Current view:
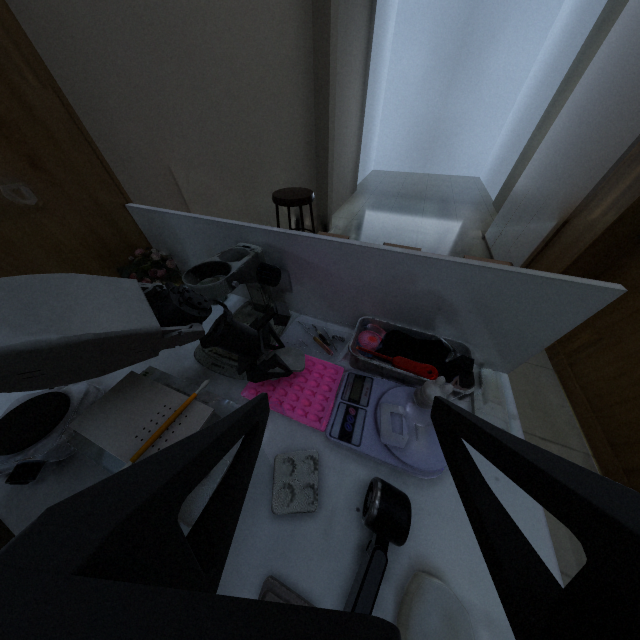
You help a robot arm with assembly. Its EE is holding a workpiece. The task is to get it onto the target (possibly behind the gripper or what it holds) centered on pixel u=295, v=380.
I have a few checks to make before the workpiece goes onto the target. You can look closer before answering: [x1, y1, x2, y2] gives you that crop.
[190, 250, 390, 450]
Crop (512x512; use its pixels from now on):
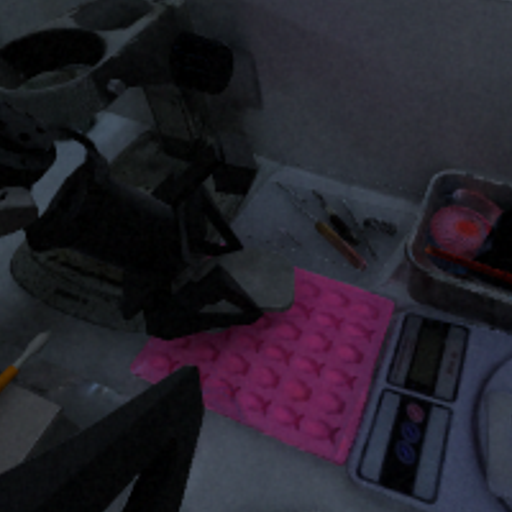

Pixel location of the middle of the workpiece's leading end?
[242, 290]

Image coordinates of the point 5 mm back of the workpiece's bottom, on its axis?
[241, 286]

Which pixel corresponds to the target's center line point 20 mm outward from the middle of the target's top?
[267, 324]

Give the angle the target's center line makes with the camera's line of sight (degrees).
26 degrees

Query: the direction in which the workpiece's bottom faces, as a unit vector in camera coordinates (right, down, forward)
[0.07, 0.77, 0.63]

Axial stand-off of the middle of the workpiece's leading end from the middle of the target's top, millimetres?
Unclear at this size: roughly 8 to 55 mm. A closer look would help.

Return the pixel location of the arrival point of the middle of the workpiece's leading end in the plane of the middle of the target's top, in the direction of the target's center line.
[247, 305]

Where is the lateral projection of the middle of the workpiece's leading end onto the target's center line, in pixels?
[266, 320]

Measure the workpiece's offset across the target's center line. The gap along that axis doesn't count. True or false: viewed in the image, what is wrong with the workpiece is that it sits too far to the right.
False

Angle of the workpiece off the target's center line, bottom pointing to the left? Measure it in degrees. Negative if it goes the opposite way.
-1

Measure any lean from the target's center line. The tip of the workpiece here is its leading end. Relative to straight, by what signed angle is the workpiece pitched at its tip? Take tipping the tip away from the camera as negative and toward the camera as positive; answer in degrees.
+9°

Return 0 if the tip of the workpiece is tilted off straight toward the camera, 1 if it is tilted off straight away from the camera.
0

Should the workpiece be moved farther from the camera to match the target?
No

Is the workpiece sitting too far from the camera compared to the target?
Yes
